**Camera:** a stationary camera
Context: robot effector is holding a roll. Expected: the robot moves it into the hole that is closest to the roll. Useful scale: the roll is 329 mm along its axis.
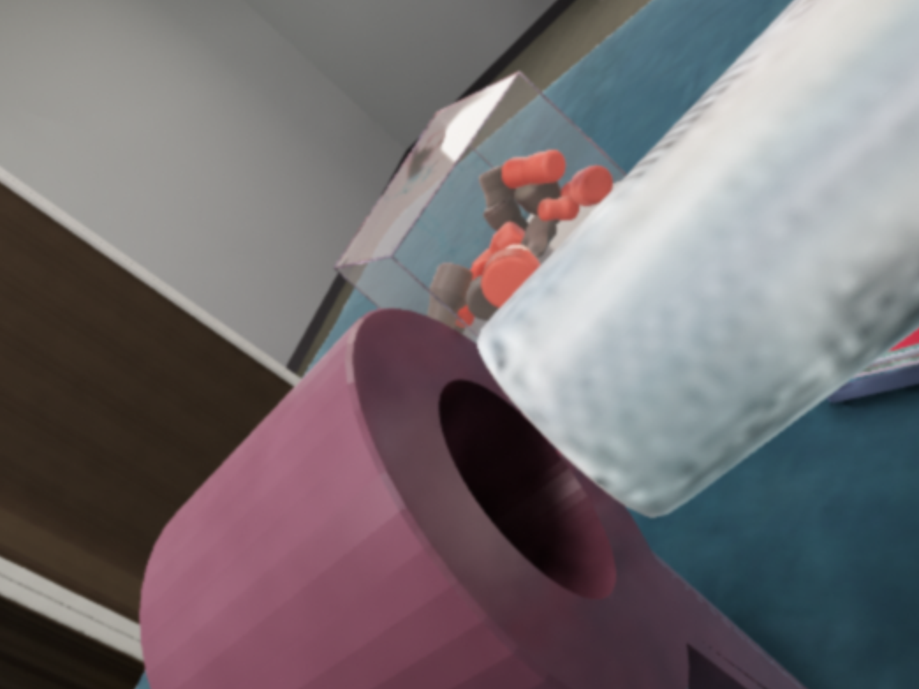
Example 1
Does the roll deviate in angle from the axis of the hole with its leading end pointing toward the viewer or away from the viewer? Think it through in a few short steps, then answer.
If it were straight, the roll would be seen about 74° from end-on
It's seen about 81° from end-on
Its rear end leans 81 - 74 = 7° away from the viewer, so its leading end points toward the viewer
Final answer: toward

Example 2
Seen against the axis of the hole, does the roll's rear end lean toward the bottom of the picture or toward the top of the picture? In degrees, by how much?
up, 5°
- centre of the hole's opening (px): (528, 477)
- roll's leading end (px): (560, 424)
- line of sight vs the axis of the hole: 69°
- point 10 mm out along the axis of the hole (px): (582, 438)

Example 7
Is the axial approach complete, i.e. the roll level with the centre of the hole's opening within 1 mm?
no
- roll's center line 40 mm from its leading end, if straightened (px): (847, 207)
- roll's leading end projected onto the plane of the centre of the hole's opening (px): (510, 462)
